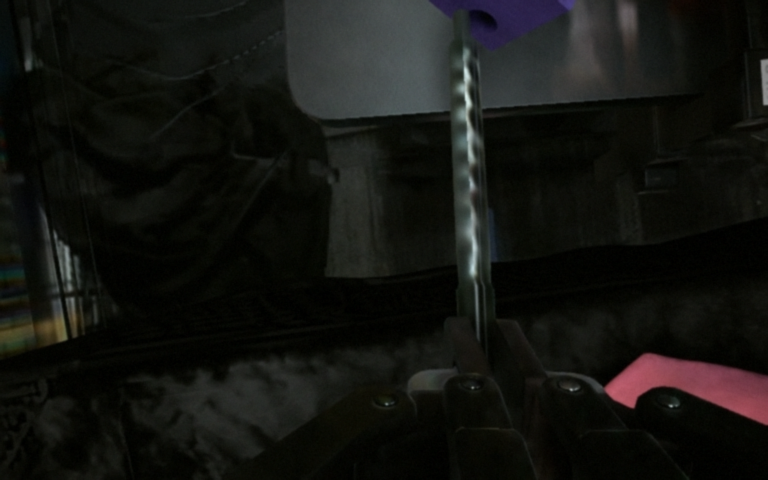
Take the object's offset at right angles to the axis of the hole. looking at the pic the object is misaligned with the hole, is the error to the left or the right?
to the left

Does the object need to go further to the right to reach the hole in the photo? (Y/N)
Y

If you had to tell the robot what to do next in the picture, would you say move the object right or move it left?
I'd say move it right.

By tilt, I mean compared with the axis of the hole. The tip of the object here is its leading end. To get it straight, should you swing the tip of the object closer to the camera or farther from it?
closer

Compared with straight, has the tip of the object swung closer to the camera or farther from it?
farther

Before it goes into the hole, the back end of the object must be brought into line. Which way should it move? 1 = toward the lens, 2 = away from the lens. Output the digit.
2

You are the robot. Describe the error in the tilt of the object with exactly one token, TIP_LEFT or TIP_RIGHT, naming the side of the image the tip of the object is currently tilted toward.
TIP_LEFT

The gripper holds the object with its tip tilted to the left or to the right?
The tip is tilted to the left.

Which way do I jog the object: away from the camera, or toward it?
away

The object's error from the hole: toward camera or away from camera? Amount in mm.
Toward camera, 2 mm.

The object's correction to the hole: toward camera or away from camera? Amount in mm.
Away from camera, 2 mm.
